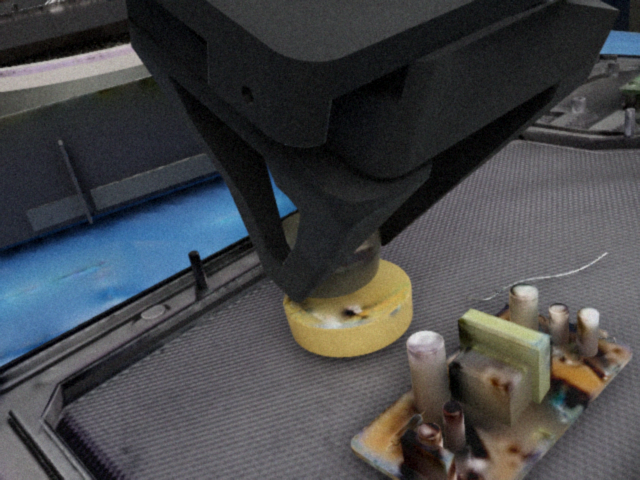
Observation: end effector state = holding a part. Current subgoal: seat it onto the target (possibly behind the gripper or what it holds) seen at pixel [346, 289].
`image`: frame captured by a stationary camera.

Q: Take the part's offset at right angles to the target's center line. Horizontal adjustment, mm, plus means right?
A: 4.1 mm
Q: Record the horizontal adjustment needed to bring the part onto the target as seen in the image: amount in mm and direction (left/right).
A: 4.1 mm right
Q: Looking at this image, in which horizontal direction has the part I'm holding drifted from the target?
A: To the left.
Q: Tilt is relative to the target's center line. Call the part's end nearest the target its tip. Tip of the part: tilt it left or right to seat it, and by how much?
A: Right by 4.3°
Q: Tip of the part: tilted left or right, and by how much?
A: Left by 4.3°
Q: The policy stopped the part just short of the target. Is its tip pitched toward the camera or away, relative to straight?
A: Its tip is pitched away from the camera.
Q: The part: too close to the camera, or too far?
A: Too far
